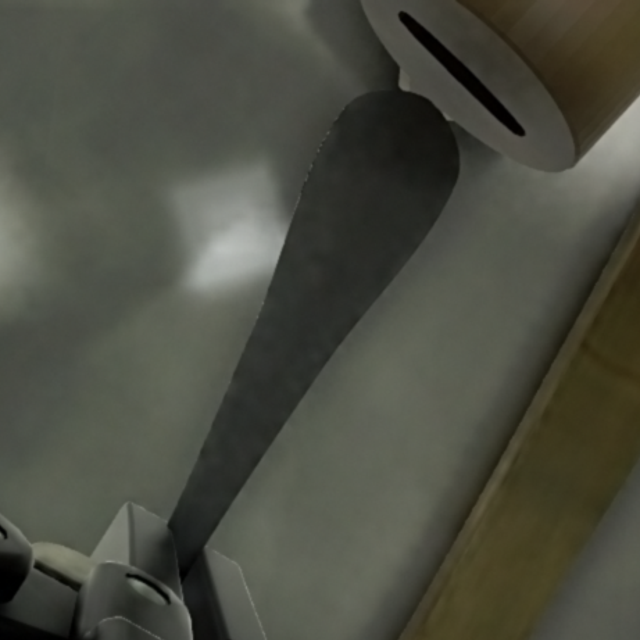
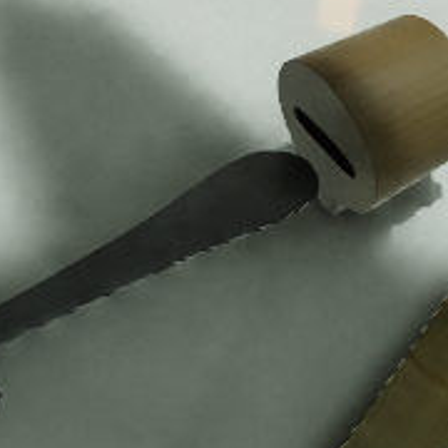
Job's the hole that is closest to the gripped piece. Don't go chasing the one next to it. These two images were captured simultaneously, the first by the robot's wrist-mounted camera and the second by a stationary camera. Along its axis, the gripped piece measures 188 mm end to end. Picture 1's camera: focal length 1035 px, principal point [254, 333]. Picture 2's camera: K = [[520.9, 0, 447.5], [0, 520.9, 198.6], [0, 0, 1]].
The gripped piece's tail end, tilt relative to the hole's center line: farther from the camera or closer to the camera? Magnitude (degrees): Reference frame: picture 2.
19 degrees closer
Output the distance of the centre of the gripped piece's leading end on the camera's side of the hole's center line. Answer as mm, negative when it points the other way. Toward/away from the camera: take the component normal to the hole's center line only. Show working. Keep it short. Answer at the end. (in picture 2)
Picture 2: leading end at [306, 162], hole at [323, 141]
Picture 1: leading end at [425, 100], hole at [462, 74]
Let g be the gap along the axis, d the offset away from picture 2's camera, and s the offset downward in picture 2
s ≈ 3.0 mm
In picture 2 it looks 7.0 mm out along the axis: 0.93 g + 0.38 d = 7.0
In picture 1 it looks -1.6 mm across the axis (right is positive): -0.64 d + 0.77 s = -1.6
Solving: g = 5.0 mm, d = 6.1 mm
So: -6.1
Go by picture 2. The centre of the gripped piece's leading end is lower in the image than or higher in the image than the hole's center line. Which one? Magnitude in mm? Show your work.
Leading end at [306, 162], hole at [323, 141]
Gap along the axis ≈ 5.1 mm
Pushed straight in, it lands at [321, 154]
Its miss has a component of 11.0 px down in the image
Scale that way ≈ 3.72 px/mm
Offset = 11.0 / 3.72 = 3.0 mm
So: 3.0 mm lower
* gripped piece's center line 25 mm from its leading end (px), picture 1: [355, 227]
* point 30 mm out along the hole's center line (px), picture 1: [331, 216]
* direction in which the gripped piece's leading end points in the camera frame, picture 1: [0.48, -0.85, 0.24]
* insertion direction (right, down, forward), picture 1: [0.68, -0.73, 0.00]
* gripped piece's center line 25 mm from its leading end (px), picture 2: [232, 203]
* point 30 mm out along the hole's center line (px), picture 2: [218, 194]
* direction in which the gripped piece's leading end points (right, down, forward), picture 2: [0.50, -0.44, 0.75]
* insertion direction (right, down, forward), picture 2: [0.72, -0.48, 0.51]
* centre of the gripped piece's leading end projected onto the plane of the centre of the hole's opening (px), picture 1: [446, 77]
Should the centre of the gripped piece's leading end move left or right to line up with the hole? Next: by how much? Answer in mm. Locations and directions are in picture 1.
1.6 mm right
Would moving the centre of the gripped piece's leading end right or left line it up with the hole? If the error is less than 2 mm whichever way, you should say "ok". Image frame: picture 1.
ok
